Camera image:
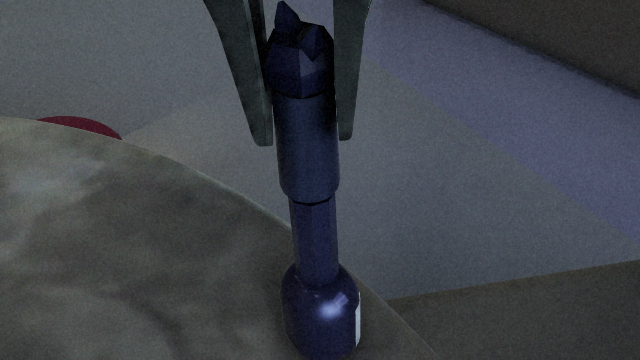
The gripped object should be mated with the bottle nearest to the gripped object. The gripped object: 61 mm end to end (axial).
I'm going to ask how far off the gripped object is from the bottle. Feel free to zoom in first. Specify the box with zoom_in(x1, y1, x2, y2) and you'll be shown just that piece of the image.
zoom_in(200, 40, 430, 270)
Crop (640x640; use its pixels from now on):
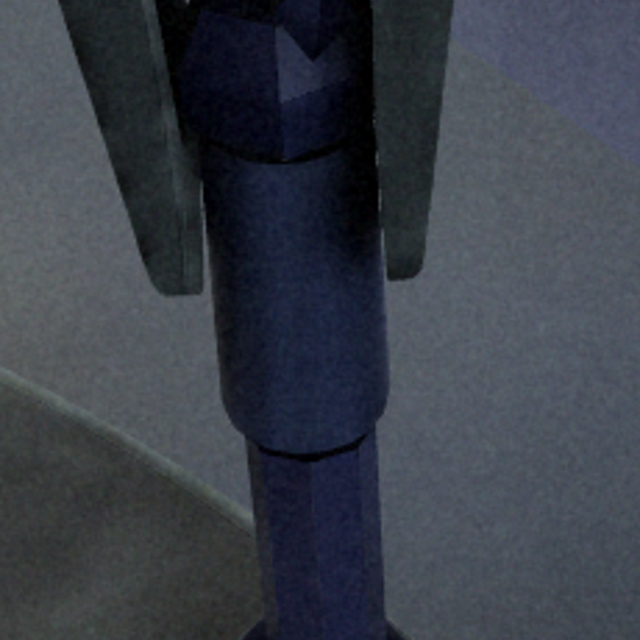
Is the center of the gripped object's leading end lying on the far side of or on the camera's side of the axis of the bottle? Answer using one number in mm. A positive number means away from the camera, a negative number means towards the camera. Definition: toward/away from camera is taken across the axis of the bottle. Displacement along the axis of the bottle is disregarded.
3.3
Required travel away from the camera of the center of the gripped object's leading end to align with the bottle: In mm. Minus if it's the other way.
-3.3
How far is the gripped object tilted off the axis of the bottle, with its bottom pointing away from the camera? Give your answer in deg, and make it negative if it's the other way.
10
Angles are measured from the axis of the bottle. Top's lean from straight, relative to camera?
10° toward the camera.
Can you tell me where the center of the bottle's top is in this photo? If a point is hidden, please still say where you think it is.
[309, 423]
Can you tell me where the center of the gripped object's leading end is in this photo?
[306, 393]
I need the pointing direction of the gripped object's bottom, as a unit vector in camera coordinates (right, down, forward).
[0.04, 0.72, 0.69]
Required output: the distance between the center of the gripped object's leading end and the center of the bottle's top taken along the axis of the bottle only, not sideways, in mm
2.2
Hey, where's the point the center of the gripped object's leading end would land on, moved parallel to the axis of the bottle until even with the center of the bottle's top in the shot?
[307, 408]
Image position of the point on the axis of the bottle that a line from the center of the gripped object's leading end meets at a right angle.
[308, 408]
